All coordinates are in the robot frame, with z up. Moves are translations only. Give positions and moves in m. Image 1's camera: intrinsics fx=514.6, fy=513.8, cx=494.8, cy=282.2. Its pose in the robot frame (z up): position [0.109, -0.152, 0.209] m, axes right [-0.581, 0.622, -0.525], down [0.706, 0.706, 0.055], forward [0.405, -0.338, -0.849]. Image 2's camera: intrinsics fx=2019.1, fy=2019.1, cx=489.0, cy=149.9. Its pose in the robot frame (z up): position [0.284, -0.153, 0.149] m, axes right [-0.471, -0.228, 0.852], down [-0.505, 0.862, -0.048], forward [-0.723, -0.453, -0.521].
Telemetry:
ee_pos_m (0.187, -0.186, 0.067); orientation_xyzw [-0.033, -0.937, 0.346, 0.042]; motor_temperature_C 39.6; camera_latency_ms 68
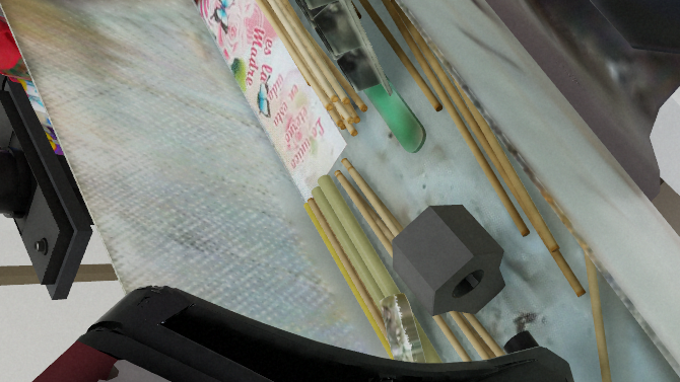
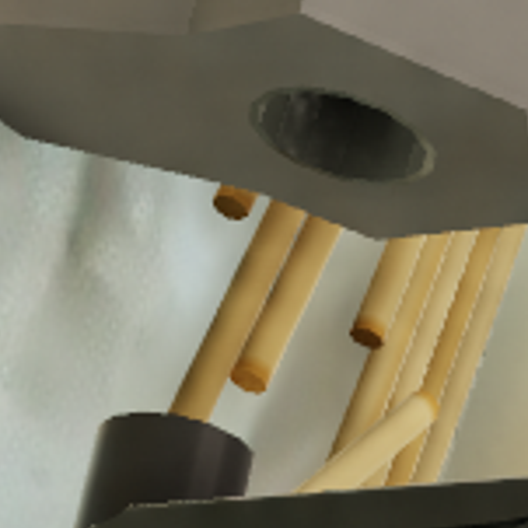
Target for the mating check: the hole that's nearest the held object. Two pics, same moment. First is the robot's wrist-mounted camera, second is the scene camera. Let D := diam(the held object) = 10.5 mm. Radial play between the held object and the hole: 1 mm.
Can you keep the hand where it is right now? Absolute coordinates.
(0.187, -0.186, 0.067)
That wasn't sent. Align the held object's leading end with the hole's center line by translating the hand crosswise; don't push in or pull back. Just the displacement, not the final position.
(-0.002, 0.000, 0.004)
